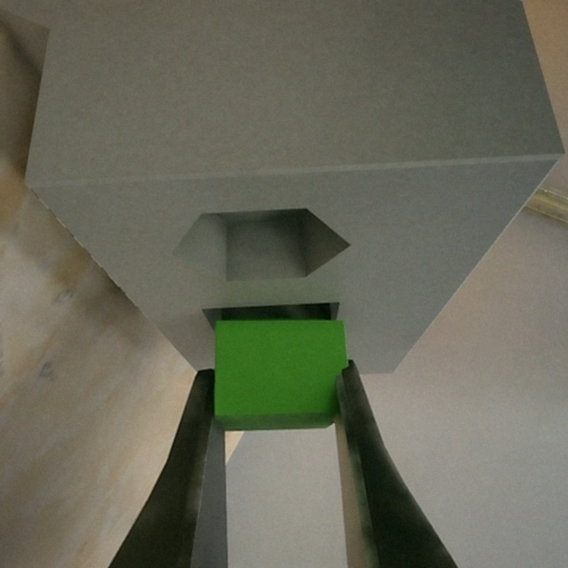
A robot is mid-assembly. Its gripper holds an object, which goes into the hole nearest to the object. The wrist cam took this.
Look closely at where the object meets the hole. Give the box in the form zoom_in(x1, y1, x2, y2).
zoom_in(120, 200, 410, 490)
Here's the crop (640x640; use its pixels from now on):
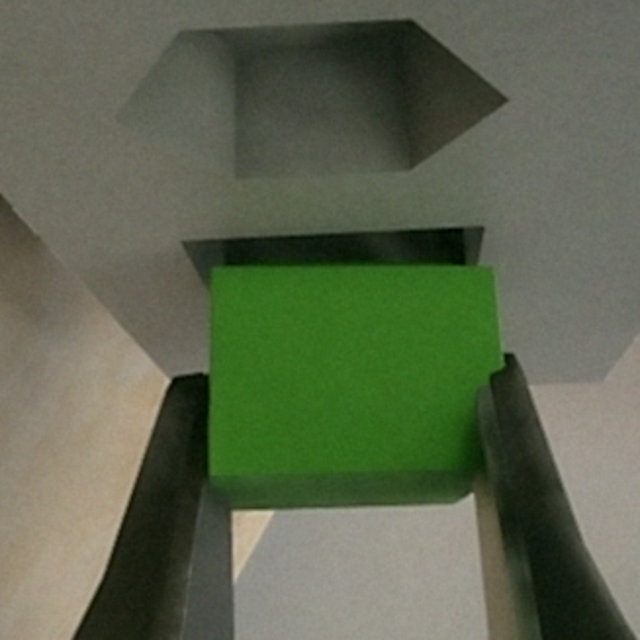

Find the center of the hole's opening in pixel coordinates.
[339, 277]

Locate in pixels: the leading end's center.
[340, 294]

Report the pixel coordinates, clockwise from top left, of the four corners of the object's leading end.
[234, 260], [466, 260], [426, 322], [231, 323]

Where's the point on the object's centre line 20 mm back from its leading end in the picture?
[346, 459]

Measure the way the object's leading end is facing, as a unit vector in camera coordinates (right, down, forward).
[-0.04, -0.93, 0.38]

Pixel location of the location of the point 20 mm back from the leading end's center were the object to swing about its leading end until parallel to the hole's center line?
[345, 459]

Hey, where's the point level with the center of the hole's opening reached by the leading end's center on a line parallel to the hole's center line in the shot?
[339, 281]

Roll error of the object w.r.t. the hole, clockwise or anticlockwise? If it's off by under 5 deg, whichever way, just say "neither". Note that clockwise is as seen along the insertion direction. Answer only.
clockwise

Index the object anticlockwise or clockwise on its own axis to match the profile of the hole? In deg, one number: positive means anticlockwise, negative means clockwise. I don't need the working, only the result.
+9

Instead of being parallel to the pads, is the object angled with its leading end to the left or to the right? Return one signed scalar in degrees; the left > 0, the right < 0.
0

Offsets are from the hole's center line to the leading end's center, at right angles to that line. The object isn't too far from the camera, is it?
Yes, it is.

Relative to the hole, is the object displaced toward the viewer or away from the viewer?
Away from the viewer

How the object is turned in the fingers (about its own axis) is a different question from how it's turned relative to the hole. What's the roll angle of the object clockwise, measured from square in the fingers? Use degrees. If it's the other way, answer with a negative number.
+9
